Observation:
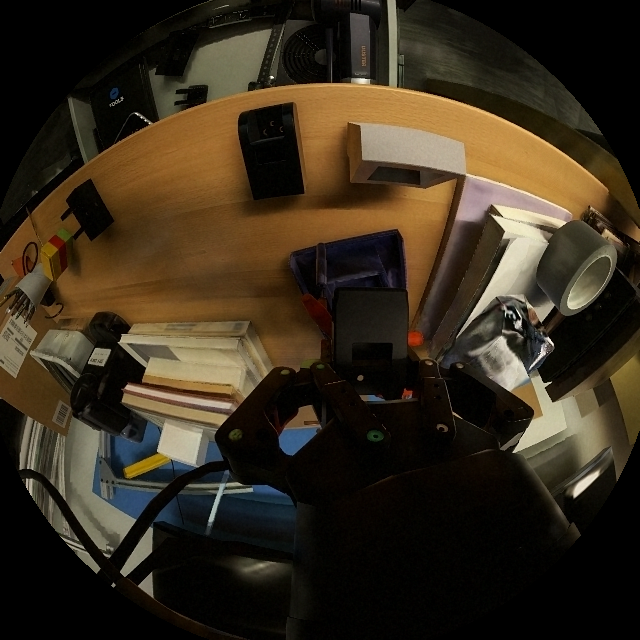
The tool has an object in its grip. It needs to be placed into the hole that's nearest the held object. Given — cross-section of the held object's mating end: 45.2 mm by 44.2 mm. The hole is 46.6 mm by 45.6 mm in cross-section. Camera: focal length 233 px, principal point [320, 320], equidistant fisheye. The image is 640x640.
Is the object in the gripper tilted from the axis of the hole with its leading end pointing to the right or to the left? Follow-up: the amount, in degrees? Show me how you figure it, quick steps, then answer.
Leading end at [366, 289]
50 mm back along its center line: [365, 363]
If it were straight, that would be at [362, 354]
The difference has a component of 4.8 px to the right
At about 1.38 px/mm, that's 4.8 / 1.38 = 3.5 mm
Its back end leans asin(3.5 / 50) = 4° that way, so its leading end points to the left
=> Left, 4 degrees
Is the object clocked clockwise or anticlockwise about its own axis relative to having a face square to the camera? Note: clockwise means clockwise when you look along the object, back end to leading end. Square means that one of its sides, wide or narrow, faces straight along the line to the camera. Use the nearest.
Clockwise
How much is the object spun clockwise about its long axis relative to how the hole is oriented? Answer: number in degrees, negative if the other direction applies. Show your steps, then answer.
Across its leading end, its midline runs from [333, 289] to [397, 290]
Matched to the hole, that would run from [333, 289] to [397, 290]
So it's rolled about 0°
=> 0
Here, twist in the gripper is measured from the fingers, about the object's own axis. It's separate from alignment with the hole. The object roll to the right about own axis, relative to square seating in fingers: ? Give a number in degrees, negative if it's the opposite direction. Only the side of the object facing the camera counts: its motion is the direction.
-1
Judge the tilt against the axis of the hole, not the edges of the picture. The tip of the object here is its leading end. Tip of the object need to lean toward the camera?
Yes
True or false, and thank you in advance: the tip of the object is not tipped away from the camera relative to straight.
False
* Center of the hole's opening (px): [403, 176]
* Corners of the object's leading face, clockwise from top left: [335, 286], [408, 287], [388, 292], [332, 291]
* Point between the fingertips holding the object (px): [362, 348]
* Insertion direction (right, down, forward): [-0.02, -0.93, -0.37]
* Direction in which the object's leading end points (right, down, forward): [0.00, -1.00, -0.04]
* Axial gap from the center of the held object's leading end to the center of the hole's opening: 81.9 mm
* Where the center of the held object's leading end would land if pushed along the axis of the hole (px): [366, 166]
